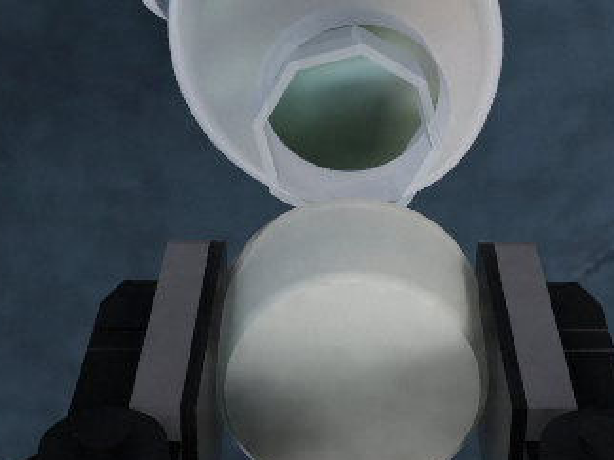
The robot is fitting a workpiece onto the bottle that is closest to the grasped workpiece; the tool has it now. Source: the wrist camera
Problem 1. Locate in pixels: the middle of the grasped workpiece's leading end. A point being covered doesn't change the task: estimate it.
[350, 312]

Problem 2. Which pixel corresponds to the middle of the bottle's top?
[348, 138]

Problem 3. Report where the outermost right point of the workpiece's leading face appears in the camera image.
[478, 290]

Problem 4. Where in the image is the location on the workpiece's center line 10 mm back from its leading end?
[351, 357]

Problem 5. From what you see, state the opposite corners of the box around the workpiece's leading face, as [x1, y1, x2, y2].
[220, 197, 480, 418]

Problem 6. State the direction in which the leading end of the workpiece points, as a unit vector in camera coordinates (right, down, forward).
[-0.04, -0.45, 0.89]

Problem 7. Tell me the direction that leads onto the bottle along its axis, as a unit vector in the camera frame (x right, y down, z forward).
[-0.10, -0.28, 0.95]

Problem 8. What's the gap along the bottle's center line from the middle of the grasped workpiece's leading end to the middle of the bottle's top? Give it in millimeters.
27 mm

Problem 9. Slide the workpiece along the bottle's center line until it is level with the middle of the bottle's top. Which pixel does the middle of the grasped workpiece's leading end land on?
[337, 239]

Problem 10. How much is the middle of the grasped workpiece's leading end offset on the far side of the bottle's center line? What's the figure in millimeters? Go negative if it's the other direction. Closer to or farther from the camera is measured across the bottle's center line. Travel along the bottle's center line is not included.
14

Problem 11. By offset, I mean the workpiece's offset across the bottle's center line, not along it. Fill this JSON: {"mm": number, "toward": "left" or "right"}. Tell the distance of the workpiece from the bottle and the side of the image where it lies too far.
{"mm": 4, "toward": "left"}

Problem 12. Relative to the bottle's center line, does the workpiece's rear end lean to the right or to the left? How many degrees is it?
5 degrees left

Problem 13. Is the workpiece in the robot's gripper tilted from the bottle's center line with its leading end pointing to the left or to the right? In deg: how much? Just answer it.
5 degrees right

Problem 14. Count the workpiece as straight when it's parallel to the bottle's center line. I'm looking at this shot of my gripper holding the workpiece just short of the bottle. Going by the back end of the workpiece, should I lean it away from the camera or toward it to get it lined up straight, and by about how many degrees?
Toward the camera, 9°

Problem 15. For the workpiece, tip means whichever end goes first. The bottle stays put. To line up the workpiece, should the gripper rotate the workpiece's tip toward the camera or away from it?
Rotate the tip 9° away from the camera.
